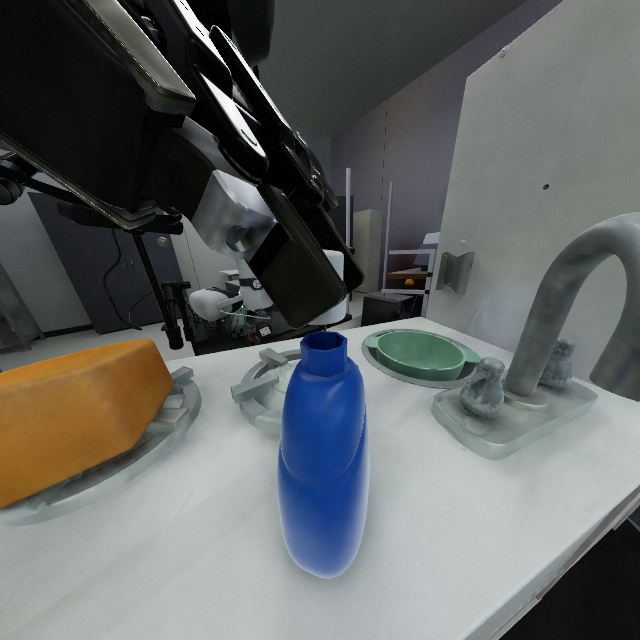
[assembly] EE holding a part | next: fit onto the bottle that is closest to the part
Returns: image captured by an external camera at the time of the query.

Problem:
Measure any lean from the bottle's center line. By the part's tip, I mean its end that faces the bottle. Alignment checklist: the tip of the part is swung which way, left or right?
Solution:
left
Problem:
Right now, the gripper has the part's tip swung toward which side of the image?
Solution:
Left
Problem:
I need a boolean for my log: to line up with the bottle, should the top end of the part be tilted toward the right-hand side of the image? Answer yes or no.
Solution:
no
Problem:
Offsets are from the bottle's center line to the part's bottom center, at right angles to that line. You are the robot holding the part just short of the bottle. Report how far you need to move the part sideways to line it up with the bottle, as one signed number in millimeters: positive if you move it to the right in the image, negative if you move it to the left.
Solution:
+4 mm
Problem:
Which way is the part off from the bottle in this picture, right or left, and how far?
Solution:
Left, 4 mm
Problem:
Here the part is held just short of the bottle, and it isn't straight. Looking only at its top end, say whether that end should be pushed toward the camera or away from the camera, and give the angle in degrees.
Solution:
Away from the camera, 3°
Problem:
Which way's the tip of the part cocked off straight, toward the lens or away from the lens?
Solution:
Away
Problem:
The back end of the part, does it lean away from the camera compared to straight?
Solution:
No
